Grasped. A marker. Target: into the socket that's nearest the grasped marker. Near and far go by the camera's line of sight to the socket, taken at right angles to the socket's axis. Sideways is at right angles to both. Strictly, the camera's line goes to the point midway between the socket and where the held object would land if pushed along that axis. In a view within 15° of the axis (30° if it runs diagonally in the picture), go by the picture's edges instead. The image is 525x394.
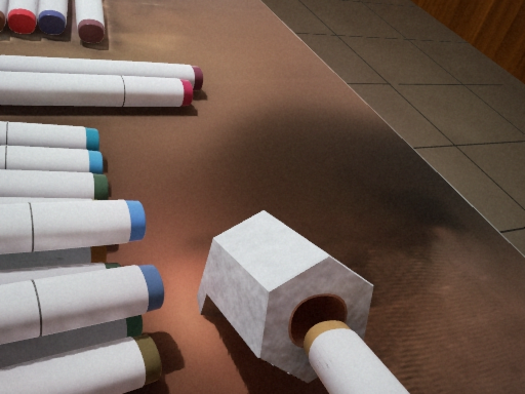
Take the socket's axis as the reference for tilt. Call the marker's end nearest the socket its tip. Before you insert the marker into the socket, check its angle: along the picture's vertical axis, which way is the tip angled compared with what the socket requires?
Up
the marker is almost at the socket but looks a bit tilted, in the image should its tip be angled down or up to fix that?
its tip should be angled down.
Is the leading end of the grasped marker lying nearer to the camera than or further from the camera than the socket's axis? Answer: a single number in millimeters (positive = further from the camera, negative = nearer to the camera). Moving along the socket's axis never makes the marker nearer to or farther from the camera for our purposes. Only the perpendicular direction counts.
+4.4
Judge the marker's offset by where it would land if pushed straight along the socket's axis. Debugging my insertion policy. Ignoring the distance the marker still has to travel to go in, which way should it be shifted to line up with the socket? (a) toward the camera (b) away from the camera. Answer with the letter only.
a
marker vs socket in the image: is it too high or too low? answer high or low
low
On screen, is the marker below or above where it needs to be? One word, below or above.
below
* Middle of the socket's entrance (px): [318, 321]
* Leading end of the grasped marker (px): [325, 338]
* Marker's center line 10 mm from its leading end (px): [341, 358]
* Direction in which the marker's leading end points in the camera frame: [-0.33, -0.35, 0.88]
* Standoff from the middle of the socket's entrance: 1.9 mm
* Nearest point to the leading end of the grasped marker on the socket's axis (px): [321, 324]
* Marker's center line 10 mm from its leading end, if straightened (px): [343, 355]
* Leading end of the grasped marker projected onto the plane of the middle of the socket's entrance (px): [322, 335]
